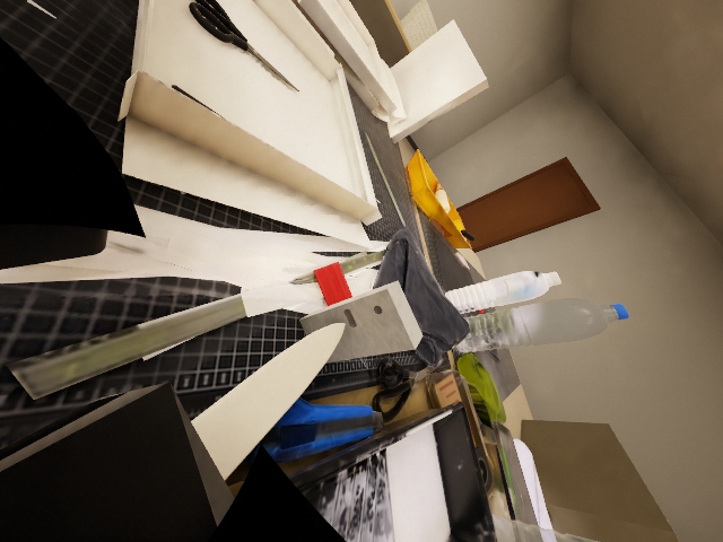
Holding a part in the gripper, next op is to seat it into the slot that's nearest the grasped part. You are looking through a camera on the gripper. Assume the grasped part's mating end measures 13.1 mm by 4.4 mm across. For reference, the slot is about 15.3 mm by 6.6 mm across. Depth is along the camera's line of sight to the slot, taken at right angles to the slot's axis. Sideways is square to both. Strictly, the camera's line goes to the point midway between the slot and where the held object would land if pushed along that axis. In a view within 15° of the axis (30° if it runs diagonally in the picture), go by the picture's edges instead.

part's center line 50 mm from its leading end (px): (301, 362)
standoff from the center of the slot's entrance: 4.1 mm
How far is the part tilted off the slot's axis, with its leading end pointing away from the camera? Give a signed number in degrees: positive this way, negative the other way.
4
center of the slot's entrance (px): (350, 318)
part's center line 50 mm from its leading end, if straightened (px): (295, 361)
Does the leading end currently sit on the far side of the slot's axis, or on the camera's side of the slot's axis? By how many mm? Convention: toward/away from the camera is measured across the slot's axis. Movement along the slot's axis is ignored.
far side, 5.3 mm
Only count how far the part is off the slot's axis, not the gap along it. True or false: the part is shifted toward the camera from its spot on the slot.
False
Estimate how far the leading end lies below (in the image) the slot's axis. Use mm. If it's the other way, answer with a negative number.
0.5
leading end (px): (343, 324)
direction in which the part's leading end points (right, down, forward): [0.42, -0.24, 0.87]
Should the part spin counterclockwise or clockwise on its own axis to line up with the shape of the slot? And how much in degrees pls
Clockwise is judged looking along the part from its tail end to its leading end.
clockwise, 2 deg
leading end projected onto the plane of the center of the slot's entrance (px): (346, 321)
